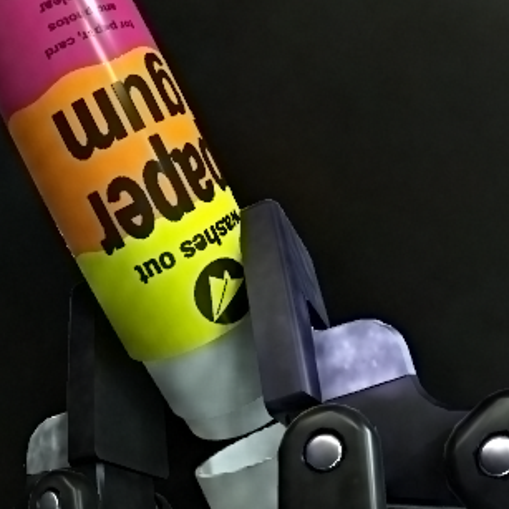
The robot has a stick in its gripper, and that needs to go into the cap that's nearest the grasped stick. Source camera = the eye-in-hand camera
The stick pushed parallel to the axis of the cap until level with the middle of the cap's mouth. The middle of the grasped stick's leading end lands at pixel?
(264, 443)
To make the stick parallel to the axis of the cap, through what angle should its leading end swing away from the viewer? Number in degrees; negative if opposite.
-23
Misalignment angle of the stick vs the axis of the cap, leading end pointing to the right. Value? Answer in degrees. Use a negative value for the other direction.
3
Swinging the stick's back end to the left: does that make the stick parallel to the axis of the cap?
no
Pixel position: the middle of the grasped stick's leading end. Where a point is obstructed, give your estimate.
(245, 400)
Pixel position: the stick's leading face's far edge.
(233, 377)
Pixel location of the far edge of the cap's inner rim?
(258, 431)
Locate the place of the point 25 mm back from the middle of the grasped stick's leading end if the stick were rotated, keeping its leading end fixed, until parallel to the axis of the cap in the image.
(195, 287)
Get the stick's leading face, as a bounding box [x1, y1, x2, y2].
[190, 364, 302, 442]
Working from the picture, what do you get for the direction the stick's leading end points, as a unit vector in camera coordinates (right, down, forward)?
[0.45, 0.88, 0.18]
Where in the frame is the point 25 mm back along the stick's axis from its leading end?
(188, 293)
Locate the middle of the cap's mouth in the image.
(263, 442)
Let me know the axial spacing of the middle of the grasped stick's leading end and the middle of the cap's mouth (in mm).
10 mm
